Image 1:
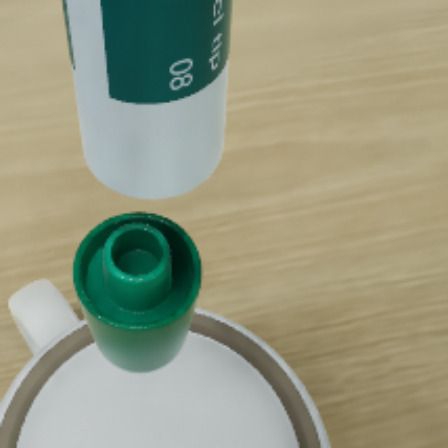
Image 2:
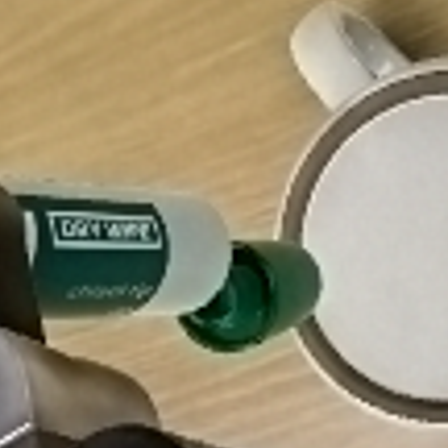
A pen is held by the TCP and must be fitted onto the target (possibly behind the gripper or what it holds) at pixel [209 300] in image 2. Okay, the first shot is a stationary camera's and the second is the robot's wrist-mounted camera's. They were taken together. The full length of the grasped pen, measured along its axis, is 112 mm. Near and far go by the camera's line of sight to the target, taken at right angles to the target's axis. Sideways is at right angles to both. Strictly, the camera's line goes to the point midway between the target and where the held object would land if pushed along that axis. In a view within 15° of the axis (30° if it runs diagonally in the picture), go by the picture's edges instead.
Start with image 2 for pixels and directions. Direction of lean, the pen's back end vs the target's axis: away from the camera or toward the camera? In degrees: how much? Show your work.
Leading end at (177, 252)
30 mm back along its center line: (57, 250)
If it were straight, that would be at (62, 265)
The difference has a component of 3.2 px away from the camera
At about 6.7 px/mm, that's 3.2 / 6.7 = 0.5 mm
Its back end leans asin(0.5 / 30) = 1° that way, so its leading end points toward the camera
So: Away, 1 degree

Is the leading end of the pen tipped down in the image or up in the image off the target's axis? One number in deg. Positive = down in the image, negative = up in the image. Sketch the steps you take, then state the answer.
Leading end at (177, 252)
30 mm back along its center line: (57, 250)
If it were straight, that would be at (62, 265)
The difference has a component of 15.4 px up in the image
At about 7.82 px/mm, that's 15.4 / 7.82 = 2.0 mm
Its back end leans asin(2.0 / 30) = 4° that way, so its leading end points down in the image
So: 4

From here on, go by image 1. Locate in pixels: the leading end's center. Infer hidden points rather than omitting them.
(153, 144)

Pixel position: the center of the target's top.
(136, 251)

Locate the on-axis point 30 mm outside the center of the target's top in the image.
(131, 122)

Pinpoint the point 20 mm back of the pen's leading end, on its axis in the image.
(148, 30)

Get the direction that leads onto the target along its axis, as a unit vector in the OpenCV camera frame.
[0.01, 0.59, 0.81]

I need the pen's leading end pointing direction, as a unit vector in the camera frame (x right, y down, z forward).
[0.03, 0.64, 0.77]

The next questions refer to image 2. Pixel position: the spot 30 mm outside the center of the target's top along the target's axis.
(108, 320)

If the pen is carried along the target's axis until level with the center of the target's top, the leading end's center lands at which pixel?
(219, 247)

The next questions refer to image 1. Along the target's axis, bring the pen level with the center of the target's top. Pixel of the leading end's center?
(153, 199)
